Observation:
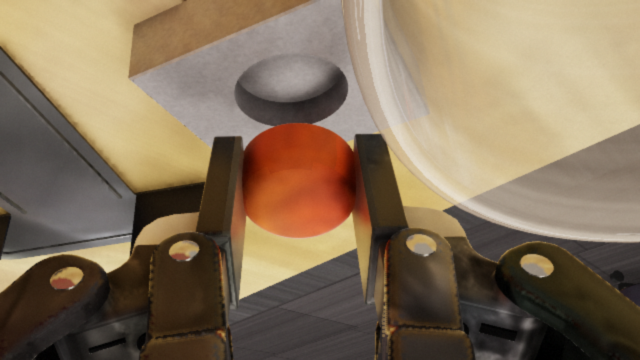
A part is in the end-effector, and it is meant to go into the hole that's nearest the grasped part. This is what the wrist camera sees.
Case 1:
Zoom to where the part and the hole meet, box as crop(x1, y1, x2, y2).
crop(140, 10, 410, 280)
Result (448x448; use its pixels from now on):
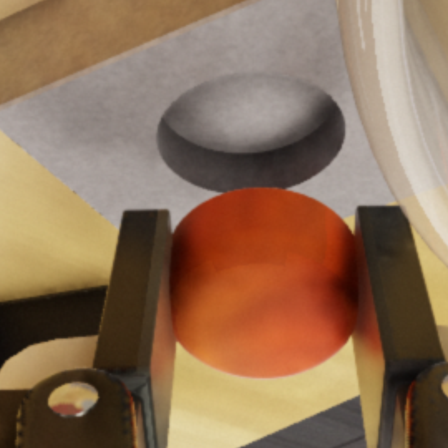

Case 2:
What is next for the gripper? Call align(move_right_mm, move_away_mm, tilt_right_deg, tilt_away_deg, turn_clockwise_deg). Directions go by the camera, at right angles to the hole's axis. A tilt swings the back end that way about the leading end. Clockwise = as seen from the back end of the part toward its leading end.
align(-0.2, -2.0, 4, 14, 0)

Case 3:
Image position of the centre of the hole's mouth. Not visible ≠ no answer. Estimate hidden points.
[251, 138]

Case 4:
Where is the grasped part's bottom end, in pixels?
[263, 258]

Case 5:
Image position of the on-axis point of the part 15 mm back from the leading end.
[262, 331]

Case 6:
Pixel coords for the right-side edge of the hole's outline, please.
[345, 131]

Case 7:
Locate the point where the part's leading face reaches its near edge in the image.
[258, 184]

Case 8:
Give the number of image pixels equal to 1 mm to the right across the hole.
6.1

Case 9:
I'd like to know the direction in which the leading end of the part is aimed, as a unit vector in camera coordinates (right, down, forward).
[-0.01, -0.71, 0.70]

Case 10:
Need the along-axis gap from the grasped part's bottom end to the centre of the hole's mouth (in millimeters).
22.3 mm

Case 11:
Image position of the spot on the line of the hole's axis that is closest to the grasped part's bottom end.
[261, 251]

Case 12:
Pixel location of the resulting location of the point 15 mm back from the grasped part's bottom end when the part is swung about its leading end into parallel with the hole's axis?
[271, 344]

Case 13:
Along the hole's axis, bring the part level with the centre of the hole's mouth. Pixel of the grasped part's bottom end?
[253, 146]
